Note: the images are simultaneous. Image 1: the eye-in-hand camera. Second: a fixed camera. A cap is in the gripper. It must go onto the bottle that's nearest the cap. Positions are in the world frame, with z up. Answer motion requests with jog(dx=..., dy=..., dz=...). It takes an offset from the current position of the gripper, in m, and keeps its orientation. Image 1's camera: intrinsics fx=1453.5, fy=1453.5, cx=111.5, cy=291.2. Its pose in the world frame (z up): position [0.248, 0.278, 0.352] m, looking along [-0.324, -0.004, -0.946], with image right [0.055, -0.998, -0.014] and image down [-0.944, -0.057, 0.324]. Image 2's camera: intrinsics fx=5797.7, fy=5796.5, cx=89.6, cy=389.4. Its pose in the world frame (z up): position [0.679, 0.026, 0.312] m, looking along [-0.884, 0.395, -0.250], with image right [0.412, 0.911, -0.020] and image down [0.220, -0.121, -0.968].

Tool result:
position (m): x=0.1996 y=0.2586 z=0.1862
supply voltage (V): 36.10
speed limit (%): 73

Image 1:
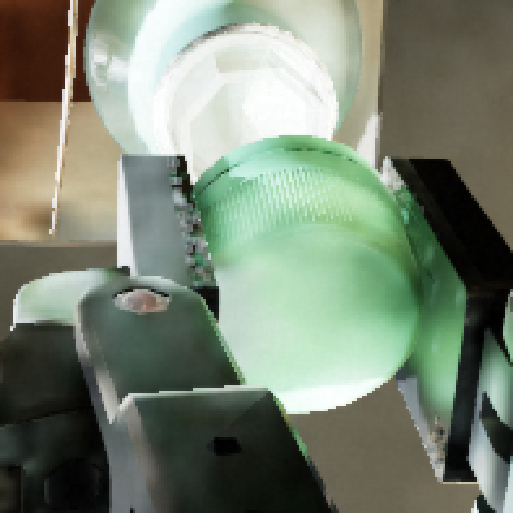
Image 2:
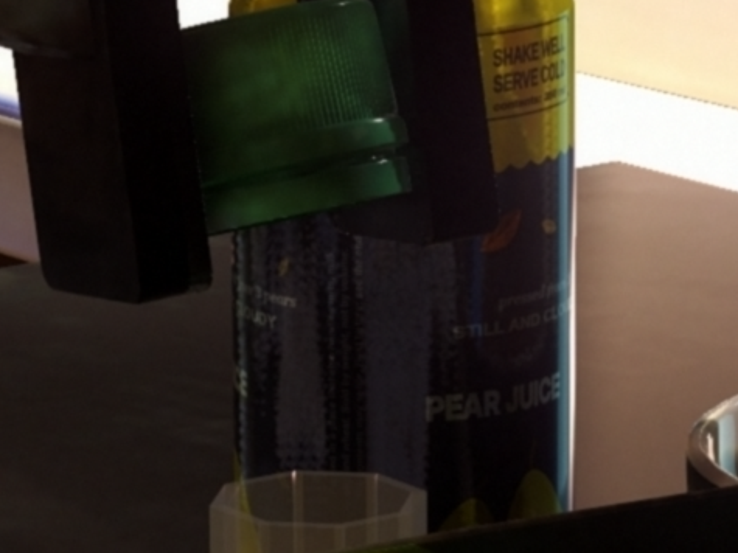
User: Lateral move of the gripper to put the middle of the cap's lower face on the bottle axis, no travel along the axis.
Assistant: jog(dx=0.0035, dy=0.0016, dz=0.0000)

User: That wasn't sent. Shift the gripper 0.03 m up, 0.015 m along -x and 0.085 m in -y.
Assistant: jog(dx=-0.0150, dy=-0.0850, dz=0.0300)
